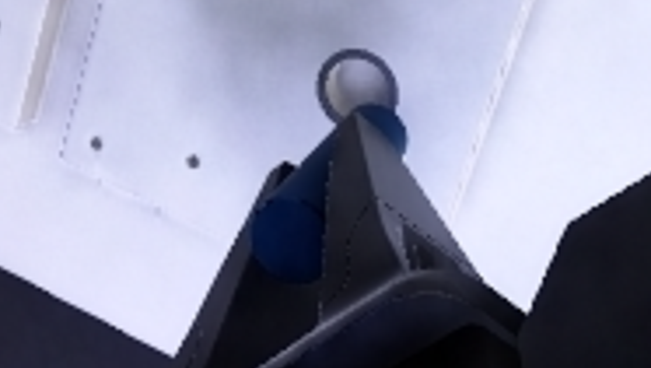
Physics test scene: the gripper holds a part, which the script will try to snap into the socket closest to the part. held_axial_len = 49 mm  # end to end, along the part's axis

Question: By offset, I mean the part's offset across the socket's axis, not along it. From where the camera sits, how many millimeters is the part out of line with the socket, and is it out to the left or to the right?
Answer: 10.8 mm, to the right
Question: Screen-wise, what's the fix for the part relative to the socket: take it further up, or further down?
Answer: Take it further up on the screen.
